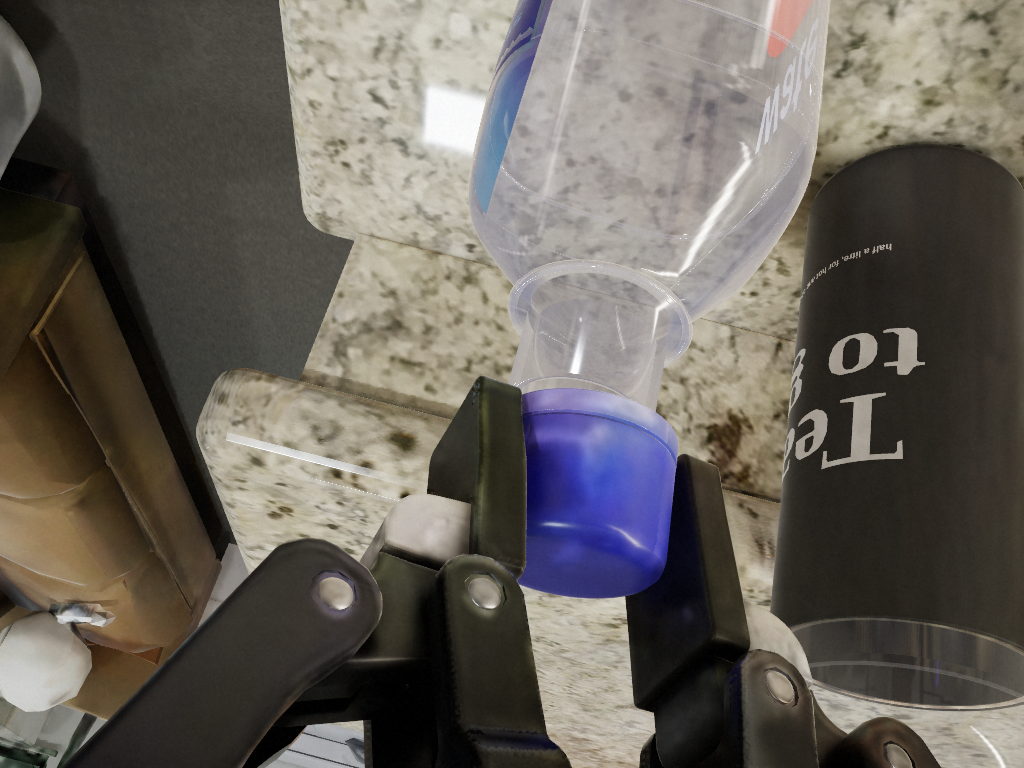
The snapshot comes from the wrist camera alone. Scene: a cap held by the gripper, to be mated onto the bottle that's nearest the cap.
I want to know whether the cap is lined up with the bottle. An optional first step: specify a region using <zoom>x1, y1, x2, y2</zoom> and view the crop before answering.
<zoom>420, 290, 780, 650</zoom>
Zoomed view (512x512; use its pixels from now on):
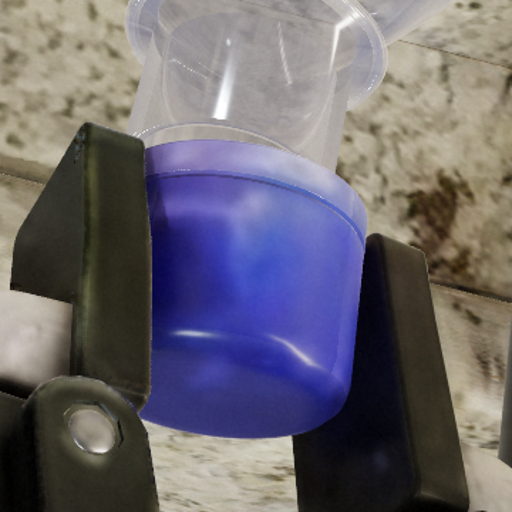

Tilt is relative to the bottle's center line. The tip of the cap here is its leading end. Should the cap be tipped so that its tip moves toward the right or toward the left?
Its tip should move toward the right.

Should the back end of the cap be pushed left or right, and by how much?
Left, 4°

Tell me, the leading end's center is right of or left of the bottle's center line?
Right

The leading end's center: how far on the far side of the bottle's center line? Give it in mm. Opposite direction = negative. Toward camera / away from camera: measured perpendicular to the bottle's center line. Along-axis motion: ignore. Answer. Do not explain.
-0.4

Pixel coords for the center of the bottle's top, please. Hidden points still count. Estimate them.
(224, 177)

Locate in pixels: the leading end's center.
(234, 207)

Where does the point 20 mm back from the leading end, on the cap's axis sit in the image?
(212, 367)

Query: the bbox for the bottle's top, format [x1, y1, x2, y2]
[120, 117, 330, 230]

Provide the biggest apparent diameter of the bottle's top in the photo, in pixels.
215 px

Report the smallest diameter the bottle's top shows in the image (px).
106 px

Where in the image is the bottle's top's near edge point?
(236, 121)

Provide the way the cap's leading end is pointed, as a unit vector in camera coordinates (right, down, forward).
[0.16, -0.85, 0.51]

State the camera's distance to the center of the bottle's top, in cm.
16.7 cm

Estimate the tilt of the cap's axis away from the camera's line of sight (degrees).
62 degrees

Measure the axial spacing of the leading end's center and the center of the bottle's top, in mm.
3.9 mm

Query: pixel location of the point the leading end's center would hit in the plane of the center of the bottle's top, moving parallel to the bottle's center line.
(240, 178)

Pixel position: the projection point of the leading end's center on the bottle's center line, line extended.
(218, 205)

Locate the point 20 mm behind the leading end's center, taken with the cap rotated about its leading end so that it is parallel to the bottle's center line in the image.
(200, 365)

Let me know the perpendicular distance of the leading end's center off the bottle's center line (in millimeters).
1.9 mm
